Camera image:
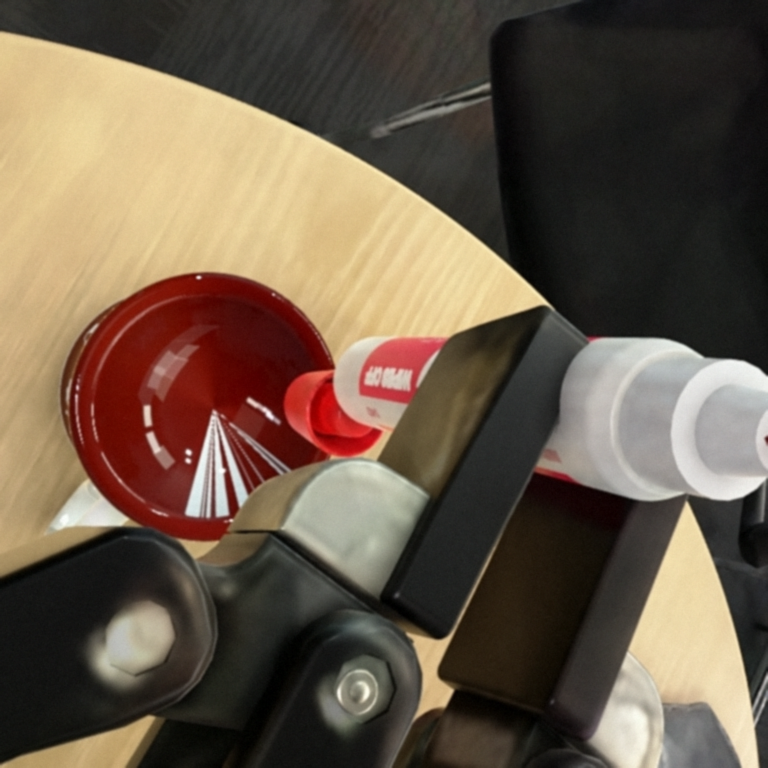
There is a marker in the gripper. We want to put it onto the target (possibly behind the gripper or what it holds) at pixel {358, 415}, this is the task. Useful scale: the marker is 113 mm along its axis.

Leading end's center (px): (374, 381)
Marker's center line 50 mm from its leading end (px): (483, 396)
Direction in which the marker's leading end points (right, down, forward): [-0.33, -0.05, 0.94]
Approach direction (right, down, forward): [-0.40, -0.04, 0.91]
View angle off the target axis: 22°
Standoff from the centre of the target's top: 1.1 mm
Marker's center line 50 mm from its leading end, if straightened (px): (505, 394)
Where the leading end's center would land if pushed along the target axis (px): (372, 381)
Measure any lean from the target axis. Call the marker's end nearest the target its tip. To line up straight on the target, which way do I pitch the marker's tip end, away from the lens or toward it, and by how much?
Toward the lens, 4°
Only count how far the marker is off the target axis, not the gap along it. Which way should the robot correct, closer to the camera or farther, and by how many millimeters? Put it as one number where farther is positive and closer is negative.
-2.0 mm
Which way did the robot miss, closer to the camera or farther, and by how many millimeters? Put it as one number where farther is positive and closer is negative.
+2.0 mm
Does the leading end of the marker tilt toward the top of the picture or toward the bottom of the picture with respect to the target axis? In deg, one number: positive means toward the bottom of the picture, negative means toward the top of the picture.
-1
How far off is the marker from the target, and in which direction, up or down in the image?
7.5 mm up
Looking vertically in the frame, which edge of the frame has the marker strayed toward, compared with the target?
The top edge
